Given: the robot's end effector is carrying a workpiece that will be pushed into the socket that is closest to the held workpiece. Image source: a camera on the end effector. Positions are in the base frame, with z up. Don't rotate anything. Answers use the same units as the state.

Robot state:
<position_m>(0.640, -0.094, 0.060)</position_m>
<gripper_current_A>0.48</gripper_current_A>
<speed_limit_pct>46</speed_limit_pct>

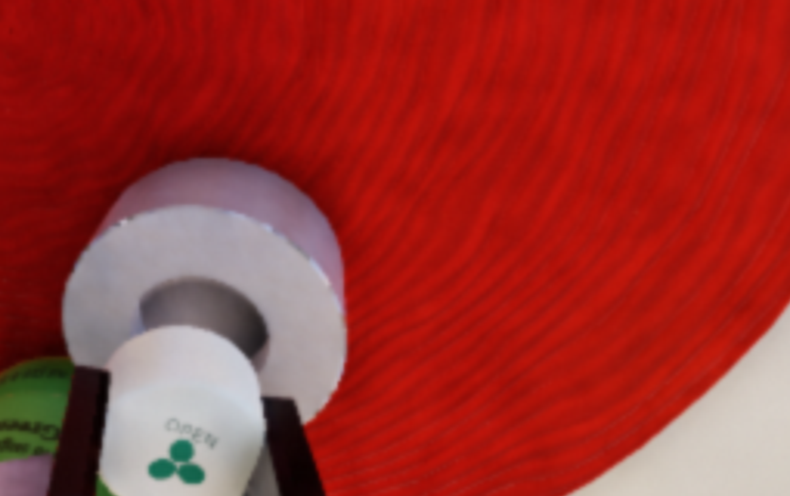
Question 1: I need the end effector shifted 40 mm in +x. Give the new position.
(0.680, -0.094, 0.060)
